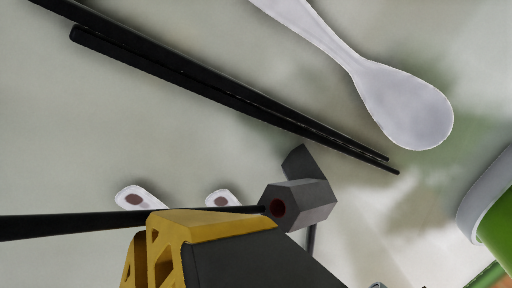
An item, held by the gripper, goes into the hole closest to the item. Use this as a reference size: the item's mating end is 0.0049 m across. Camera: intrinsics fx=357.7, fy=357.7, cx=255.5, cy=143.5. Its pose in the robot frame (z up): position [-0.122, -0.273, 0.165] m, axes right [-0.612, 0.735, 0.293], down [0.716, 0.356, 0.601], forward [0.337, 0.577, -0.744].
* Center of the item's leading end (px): (263, 208)
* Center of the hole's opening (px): (277, 208)
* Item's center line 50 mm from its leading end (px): (187, 214)
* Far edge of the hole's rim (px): (270, 209)
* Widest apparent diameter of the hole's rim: 18 px
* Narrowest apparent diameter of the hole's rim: 15 px
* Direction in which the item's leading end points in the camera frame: [0.62, 0.10, 0.78]
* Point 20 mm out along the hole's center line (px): (253, 214)
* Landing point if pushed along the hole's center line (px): (264, 208)
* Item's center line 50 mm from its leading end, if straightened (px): (190, 226)

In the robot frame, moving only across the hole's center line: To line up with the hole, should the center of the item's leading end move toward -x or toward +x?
-x

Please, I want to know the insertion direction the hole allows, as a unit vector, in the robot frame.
[-0.09, 0.90, -0.42]

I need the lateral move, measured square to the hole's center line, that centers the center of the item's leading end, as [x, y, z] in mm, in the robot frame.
[-6.4, 1.6, 4.8]

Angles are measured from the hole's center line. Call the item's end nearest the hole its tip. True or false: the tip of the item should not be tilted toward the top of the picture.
False

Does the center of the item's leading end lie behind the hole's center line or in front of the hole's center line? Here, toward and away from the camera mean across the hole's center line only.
Behind
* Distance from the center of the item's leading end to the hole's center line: 8 mm
